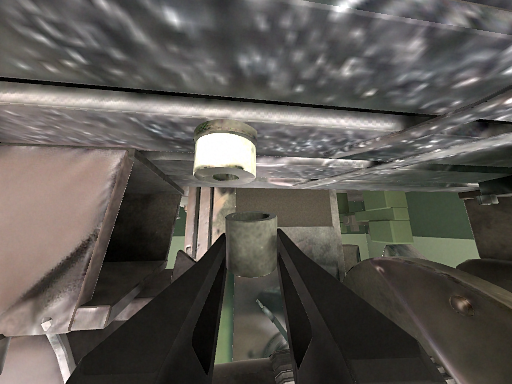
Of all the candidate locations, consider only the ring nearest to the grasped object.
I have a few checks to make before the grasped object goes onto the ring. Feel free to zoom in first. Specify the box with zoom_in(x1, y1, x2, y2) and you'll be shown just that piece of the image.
zoom_in(140, 120, 350, 330)
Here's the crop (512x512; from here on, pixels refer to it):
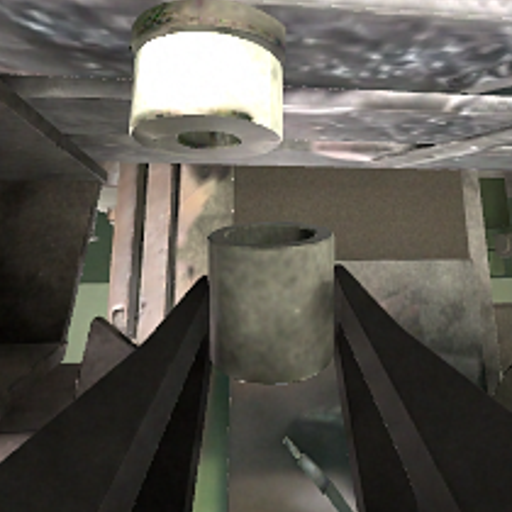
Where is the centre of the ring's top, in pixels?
(208, 141)
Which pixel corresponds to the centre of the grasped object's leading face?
(271, 232)
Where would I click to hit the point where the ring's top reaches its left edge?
(130, 139)
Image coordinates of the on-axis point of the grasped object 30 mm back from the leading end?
(272, 339)
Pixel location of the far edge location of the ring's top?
(213, 159)
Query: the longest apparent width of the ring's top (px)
154 px
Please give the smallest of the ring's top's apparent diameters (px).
45 px
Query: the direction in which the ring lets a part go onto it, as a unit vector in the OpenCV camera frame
[-0.01, -0.98, 0.21]
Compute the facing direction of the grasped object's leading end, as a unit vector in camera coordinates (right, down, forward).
[-0.01, -1.00, -0.07]
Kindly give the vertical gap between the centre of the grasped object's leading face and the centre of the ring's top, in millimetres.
24.3 mm
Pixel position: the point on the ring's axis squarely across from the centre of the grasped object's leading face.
(205, 231)
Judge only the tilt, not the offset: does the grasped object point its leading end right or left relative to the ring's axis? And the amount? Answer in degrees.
Left, 2°
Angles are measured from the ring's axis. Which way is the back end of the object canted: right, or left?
It's canted right.
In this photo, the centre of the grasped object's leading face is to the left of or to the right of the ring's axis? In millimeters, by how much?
Right, 17.3 mm
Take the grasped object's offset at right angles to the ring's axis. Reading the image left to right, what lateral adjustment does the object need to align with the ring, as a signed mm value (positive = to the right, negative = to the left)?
-17.3 mm
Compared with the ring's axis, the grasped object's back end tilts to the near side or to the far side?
Far side
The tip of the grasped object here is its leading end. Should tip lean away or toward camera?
away
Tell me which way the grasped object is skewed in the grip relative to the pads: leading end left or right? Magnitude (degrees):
0°
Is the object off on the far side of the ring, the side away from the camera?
Yes
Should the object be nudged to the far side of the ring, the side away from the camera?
No
